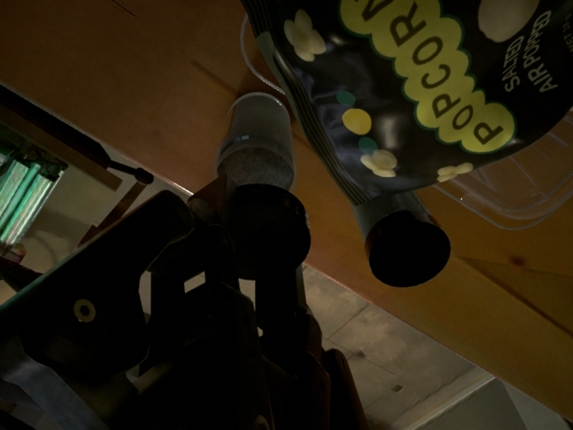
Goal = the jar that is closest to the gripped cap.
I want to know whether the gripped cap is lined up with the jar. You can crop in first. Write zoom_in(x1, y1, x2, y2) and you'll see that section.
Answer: zoom_in(110, 30, 350, 270)
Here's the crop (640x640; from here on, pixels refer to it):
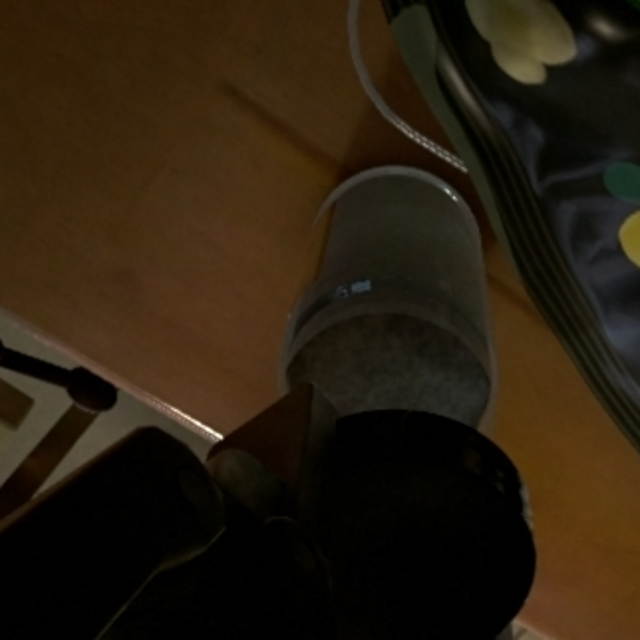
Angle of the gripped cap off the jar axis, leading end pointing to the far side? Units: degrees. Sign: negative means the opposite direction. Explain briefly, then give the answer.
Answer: If it were straight, the gripped cap would be seen about 33° from end-on
It's seen about 40° from end-on
Its tail end leans 40 - 33 = 7° to the far side, so its leading end points to the near side
Final answer: -7
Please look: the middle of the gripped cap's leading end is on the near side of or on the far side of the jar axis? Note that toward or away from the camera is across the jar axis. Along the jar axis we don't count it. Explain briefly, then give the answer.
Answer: Leading end at (395, 519), jar at (388, 393)
Gap along the axis ≈ 32.4 mm
Pushed straight on, it lands at (398, 426)
Its miss has a component of 32.2 px to the far side
Scale that way ≈ 4.73 px/mm
Offset = 32.2 / 4.73 = 6.8 mm
Final answer: far side
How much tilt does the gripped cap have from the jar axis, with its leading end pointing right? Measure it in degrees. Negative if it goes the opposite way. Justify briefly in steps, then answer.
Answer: Leading end at (395, 519)
10 mm back along its center line: (395, 560)
If it were straight, that would be at (393, 554)
The difference has a component of 1.4 px right
At about 6.39 px/mm, that's 1.4 / 6.39 = 0.2 mm
Its tail end leans asin(0.2 / 10) = 1° that way, so its leading end points left
Final answer: -1
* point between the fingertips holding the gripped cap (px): (365, 519)
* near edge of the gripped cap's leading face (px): (401, 407)
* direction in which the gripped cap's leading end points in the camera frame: [-0.05, -0.62, 0.78]
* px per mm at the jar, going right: 5.4
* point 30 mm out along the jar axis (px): (383, 476)
